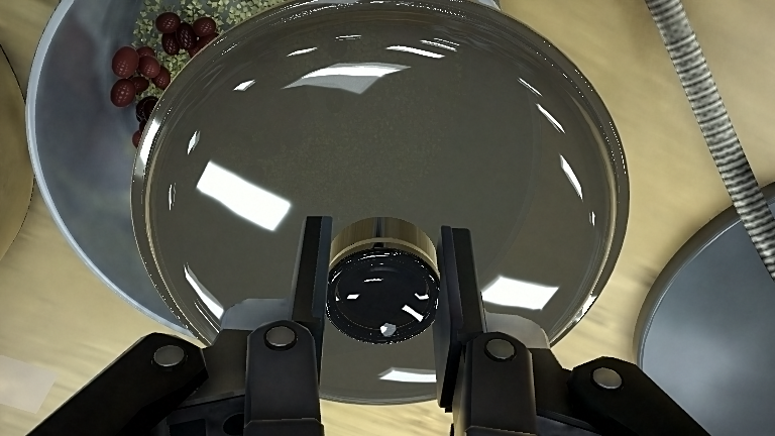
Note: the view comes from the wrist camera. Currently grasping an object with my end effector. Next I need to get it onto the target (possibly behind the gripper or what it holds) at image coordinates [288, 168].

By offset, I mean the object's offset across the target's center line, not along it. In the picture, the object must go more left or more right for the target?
More left
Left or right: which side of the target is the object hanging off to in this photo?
right
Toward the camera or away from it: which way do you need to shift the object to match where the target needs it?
Toward
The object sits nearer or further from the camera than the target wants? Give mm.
Further, 12 mm.
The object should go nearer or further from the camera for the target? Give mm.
Nearer, 12 mm.
